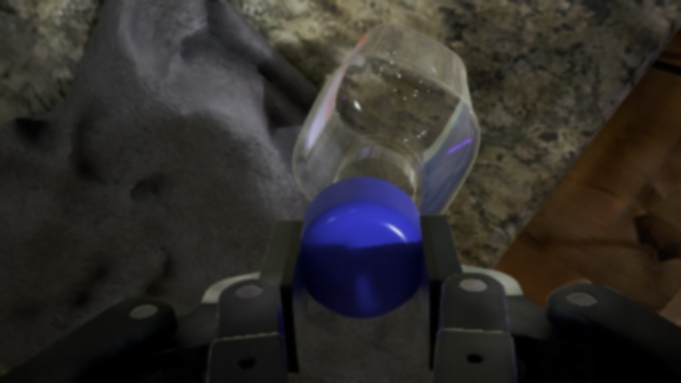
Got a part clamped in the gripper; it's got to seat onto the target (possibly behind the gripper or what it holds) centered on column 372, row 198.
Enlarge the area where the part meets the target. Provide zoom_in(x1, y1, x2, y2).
zoom_in(220, 40, 480, 300)
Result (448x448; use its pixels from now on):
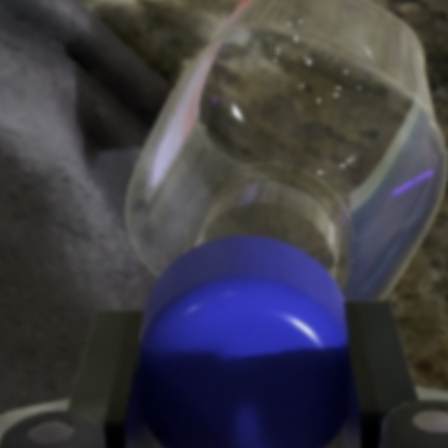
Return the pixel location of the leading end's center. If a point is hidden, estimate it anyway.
(245, 333)
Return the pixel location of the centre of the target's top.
(262, 272)
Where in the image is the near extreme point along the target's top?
(278, 204)
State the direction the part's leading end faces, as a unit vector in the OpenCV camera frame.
[0.04, -0.34, 0.94]
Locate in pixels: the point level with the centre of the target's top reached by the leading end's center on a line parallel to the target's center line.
(262, 263)
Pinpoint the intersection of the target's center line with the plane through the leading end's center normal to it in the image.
(246, 343)
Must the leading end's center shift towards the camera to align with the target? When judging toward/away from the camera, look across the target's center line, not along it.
No
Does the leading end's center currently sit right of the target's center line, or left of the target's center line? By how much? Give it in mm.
Left, 0.5 mm
